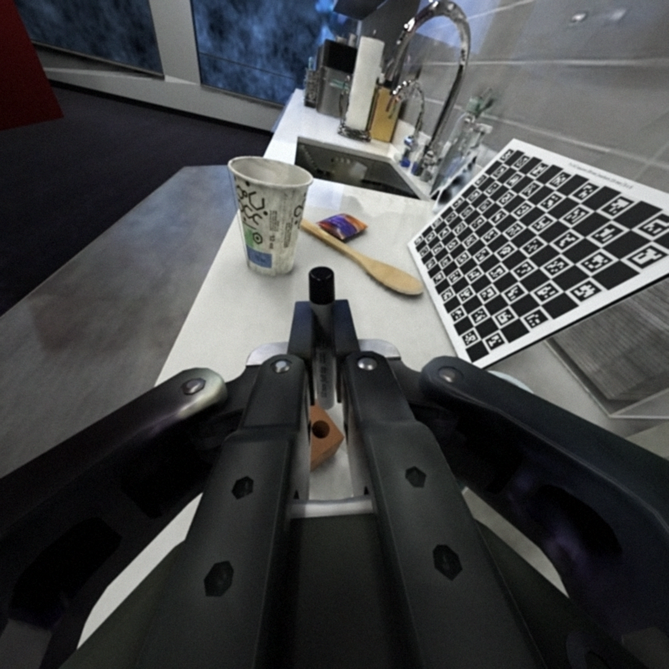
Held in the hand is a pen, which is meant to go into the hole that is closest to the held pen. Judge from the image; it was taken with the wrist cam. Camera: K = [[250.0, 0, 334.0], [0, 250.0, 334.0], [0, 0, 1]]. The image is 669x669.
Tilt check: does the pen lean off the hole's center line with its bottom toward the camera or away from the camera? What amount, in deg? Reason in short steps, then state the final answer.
Bottom at (326, 401)
50 mm back along its center line: (324, 346)
If it were straight, that would be at (344, 347)
The difference has a component of 5.0 px toward the camera
At about 1.63 px/mm, that's 5.0 / 1.63 = 3.1 mm
Its upper end leans asin(3.1 / 50) = 4° that way, so its bottom points away from the camera
Answer: 4 degrees away
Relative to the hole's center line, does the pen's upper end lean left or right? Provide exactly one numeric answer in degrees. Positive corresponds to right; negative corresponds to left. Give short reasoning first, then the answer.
Bottom at (326, 401)
50 mm back along its center line: (324, 346)
If it were straight, that would be at (344, 347)
The difference has a component of 19.7 px left
At about 2.19 px/mm, that's 19.7 / 2.19 = 9.0 mm
Its upper end leans asin(9.0 / 50) = 10° that way, so its bottom points right
Answer: -10
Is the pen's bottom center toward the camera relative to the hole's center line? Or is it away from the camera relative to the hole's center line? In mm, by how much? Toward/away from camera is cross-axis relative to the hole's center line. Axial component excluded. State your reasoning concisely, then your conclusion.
Bottom at (326, 401), hole at (320, 429)
Gap along the axis ≈ 31.3 mm
Pushed straight in, it lands at (318, 423)
Its miss has a component of 4.2 px away from the camera
Scale that way ≈ 1.41 px/mm
Offset = 4.2 / 1.41 = 3.0 mm
Answer: 3.0 mm away
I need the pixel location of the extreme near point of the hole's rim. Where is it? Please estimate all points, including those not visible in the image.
(317, 437)
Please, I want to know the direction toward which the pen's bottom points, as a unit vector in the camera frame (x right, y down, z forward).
[-0.01, 0.69, 0.72]
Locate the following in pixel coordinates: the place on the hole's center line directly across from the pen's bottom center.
(329, 407)
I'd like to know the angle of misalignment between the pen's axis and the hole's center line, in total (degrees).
11
